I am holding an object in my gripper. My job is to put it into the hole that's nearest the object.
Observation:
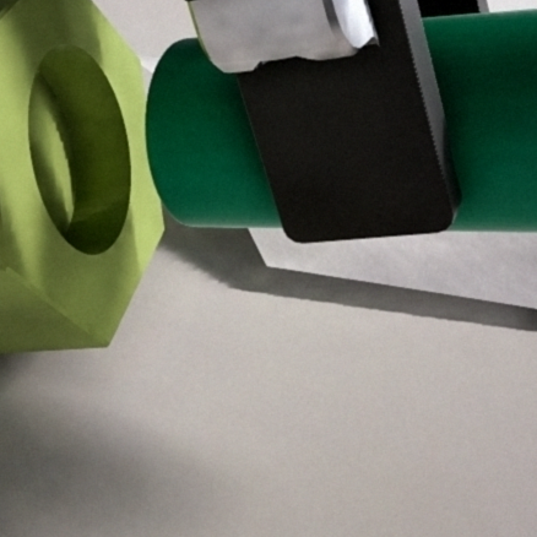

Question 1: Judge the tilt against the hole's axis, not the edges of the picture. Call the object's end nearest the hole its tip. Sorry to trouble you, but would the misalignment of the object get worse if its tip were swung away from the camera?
Yes
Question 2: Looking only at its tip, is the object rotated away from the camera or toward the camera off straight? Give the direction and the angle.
Away from the camera, 4°
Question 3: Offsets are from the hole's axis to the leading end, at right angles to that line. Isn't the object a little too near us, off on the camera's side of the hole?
No
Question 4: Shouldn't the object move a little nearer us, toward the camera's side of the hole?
Yes
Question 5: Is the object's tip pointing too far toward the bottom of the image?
No
